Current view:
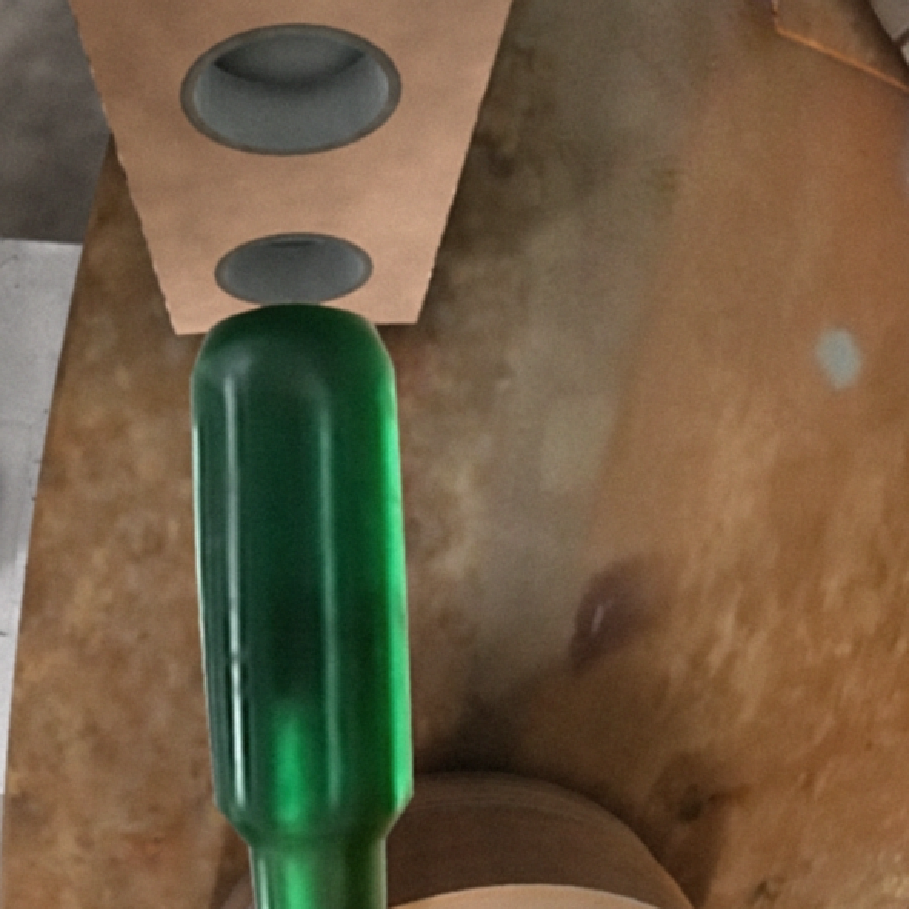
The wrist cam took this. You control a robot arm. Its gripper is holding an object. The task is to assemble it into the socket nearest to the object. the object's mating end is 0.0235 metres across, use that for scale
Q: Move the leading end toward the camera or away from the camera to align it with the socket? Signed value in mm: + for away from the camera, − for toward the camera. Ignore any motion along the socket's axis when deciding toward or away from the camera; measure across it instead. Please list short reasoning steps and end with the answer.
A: Leading end at (289, 312), socket at (291, 95)
Gap along the axis ≈ 32.3 mm
Pushed straight in, it lands at (279, 107)
Its miss has a component of 11.6 px away from the camera
Scale that way ≈ 4.58 px/mm
Offset = 11.6 / 4.58 = 2.5 mm
So: -2.5

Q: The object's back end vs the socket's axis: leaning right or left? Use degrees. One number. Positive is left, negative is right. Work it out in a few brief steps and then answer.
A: Leading end at (289, 312)
50 mm back along its center line: (308, 735)
If it were straight, that would be at (313, 738)
The difference has a component of 5.3 px left
At about 8.94 px/mm, that's 5.3 / 8.94 = 0.6 mm
Its back end leans asin(0.6 / 50) = 1° that way, so its leading end points right
So: 1

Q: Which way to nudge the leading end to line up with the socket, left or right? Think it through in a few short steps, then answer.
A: Leading end at (289, 312), socket at (291, 95)
Gap along the axis ≈ 32.3 mm
Pushed straight in, it lands at (279, 107)
Its miss has a component of 12.3 px left
Scale that way ≈ 7.76 px/mm
Offset = 12.3 / 7.76 = 1.6 mm
So: right

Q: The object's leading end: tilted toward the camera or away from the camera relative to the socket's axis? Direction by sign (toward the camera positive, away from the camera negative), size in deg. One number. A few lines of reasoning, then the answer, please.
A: If it were straight, the object would be seen about 63° from end-on
It's seen about 69° from end-on
Its back end leans 69 - 63 = 6° away from the camera, so its leading end points toward the camera
So: 6
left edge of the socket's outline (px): (194, 102)
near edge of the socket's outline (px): (288, 33)
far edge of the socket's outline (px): (293, 149)
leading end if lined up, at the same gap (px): (302, 302)
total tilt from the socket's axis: 6°
